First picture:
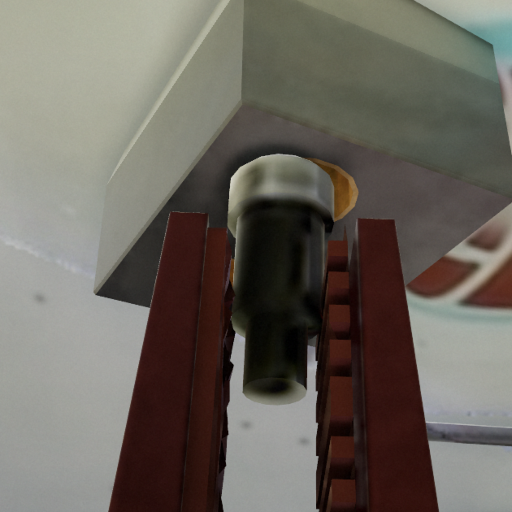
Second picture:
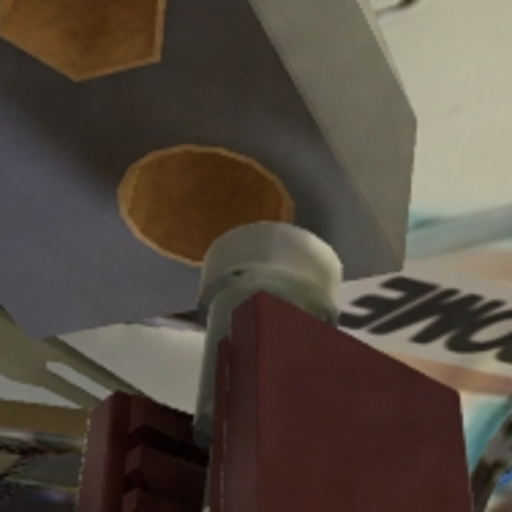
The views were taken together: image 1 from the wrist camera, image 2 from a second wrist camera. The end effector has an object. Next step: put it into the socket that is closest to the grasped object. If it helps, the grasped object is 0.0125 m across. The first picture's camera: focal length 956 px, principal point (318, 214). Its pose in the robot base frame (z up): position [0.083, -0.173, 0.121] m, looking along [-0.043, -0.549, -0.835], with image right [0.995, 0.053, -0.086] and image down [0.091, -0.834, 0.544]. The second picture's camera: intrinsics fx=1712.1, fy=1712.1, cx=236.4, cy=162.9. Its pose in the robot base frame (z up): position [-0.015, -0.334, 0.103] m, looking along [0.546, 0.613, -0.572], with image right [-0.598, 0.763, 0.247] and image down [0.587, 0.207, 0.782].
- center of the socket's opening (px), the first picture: (294, 195)
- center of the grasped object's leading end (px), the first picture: (282, 181)
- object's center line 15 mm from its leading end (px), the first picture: (278, 286)
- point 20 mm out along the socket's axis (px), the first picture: (296, 333)
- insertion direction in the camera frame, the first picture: [-0.03, -0.83, 0.56]
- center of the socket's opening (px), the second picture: (206, 209)
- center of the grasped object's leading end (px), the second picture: (273, 261)
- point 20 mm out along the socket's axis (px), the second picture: (170, 384)
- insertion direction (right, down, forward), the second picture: [0.14, -0.71, 0.69]
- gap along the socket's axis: 2.9 mm
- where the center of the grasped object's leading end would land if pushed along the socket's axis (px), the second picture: (277, 237)
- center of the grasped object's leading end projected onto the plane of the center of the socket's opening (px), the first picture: (282, 162)
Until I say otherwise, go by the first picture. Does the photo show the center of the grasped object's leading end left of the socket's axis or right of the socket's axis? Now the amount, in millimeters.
left, 1.6 mm
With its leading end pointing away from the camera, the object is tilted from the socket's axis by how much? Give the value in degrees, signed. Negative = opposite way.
1
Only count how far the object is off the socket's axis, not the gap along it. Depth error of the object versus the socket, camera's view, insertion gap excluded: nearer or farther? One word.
nearer
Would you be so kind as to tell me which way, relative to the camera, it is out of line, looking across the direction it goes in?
Toward the camera
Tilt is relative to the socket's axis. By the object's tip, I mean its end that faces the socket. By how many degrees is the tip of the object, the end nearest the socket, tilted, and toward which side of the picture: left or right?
2° to the right
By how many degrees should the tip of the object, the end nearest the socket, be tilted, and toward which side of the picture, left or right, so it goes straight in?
2° to the left
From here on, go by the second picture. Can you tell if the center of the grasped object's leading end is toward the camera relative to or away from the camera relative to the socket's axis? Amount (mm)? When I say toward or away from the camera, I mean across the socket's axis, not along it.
away, 2.1 mm
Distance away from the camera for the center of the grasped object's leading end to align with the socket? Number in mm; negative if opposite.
-2.1
